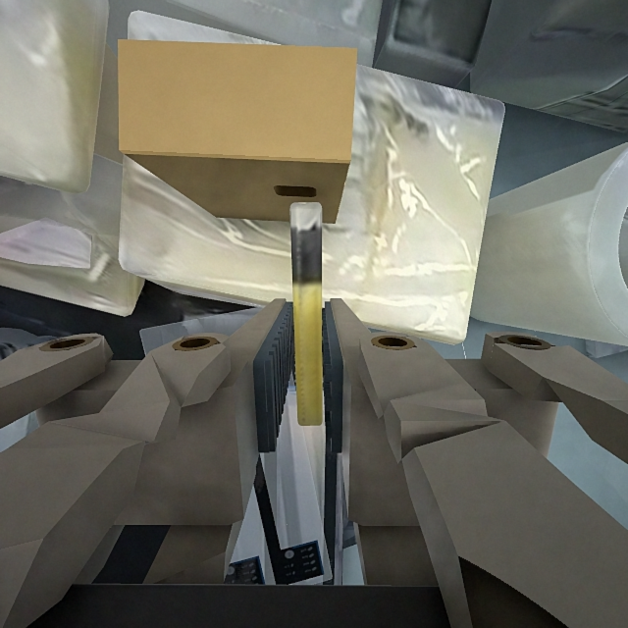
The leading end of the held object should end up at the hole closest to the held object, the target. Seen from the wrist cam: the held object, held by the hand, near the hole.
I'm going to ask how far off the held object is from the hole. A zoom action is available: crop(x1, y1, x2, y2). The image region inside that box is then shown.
crop(210, 150, 380, 320)
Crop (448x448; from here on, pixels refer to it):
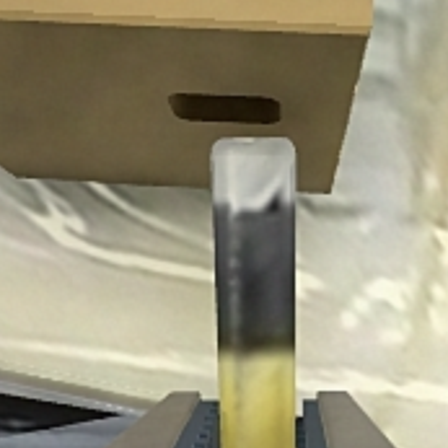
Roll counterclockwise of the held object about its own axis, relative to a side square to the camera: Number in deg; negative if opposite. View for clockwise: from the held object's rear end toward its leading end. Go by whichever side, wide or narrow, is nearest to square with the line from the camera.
2
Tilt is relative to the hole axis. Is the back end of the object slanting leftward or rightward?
It slants rightward.
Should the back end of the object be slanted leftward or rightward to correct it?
It should be slanted leftward.
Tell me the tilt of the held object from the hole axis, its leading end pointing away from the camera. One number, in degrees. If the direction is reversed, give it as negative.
-13
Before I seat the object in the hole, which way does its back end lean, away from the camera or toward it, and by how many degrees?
Away from the camera, by 13 degrees.
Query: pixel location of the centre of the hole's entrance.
[225, 109]
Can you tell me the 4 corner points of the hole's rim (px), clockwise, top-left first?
[163, 92], [280, 97], [281, 124], [176, 120]
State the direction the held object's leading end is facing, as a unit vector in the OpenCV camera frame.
[-0.01, -0.95, -0.32]
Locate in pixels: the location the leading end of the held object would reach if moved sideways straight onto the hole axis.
[224, 138]
